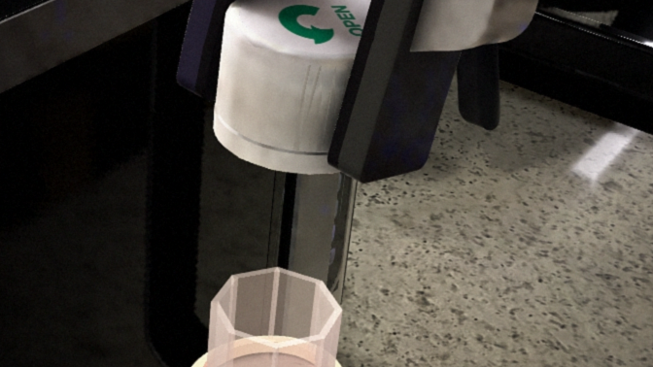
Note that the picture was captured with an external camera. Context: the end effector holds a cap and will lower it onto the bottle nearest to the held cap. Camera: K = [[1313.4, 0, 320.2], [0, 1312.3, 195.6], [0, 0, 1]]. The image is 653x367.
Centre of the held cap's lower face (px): (302, 131)
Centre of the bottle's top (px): (277, 305)
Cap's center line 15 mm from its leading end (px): (310, 58)
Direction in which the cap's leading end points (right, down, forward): [-0.11, 0.82, 0.56]
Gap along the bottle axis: 38.3 mm
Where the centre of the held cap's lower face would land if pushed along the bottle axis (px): (284, 301)
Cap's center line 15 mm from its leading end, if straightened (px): (310, 57)
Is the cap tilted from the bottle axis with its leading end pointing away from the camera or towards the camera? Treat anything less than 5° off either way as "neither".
neither
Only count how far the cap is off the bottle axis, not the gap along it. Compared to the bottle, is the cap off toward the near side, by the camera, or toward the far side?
Toward the far side, 1.7 mm.
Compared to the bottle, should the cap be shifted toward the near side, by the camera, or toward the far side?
Toward the near side, 1.7 mm.
